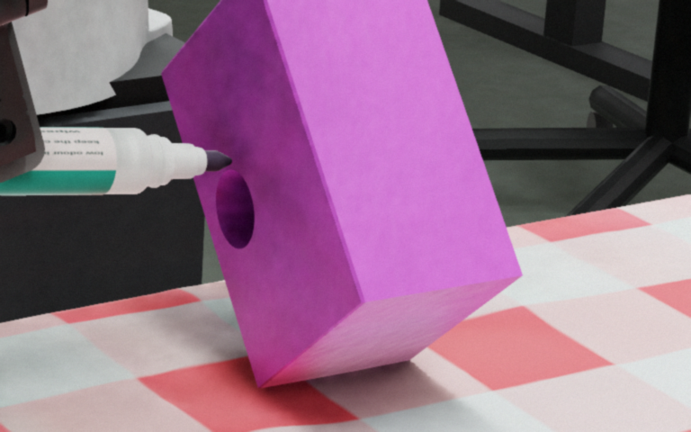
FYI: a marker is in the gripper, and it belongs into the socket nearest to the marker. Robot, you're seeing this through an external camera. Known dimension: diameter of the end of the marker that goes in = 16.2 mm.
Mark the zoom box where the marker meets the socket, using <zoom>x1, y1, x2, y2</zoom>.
<zoom>0, 30, 350, 380</zoom>
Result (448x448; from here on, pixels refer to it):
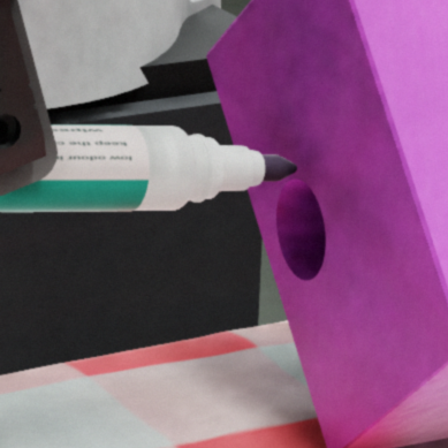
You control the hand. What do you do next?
Swing the marker's back end 6° toward the bottom of the picture, pivoting on its leading end. Shift the marker 12.2 mm toward the bottom of the picture and 4.4 mm to the far side. Then push it straight in.
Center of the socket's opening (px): (300, 229)
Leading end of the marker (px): (295, 168)
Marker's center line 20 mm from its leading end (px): (205, 168)
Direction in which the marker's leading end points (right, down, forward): [0.84, -0.01, 0.53]
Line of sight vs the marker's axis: 60°
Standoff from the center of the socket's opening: 1.5 mm
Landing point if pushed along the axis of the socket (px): (302, 167)
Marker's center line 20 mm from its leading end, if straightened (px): (204, 179)
